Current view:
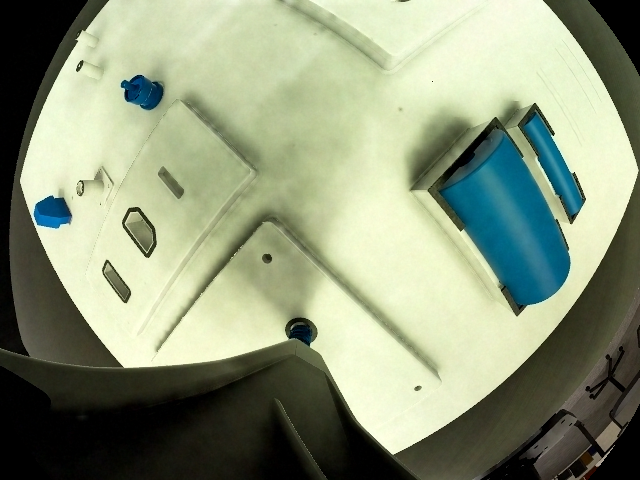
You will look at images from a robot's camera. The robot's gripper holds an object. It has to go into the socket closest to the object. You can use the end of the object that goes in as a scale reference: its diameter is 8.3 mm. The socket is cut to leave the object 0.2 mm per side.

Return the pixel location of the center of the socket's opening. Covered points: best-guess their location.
(301, 331)
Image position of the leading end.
(301, 333)
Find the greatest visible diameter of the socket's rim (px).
23
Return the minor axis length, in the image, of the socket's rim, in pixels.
18
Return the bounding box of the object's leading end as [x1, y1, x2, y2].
[290, 324, 311, 342]
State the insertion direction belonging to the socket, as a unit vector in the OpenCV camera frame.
[0.07, -0.18, 0.98]
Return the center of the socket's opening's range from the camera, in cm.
10.0 cm
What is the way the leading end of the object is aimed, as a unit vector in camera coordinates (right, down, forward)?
[0.04, -0.13, 0.99]
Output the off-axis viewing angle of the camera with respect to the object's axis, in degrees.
30
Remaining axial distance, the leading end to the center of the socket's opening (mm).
1.3 mm
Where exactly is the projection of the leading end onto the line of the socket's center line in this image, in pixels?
(300, 333)
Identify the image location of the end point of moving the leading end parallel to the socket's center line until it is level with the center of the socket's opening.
(301, 331)
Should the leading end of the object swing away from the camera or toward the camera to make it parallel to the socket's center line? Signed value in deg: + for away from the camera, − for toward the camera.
-3
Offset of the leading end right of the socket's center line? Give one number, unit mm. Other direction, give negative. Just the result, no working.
0.1
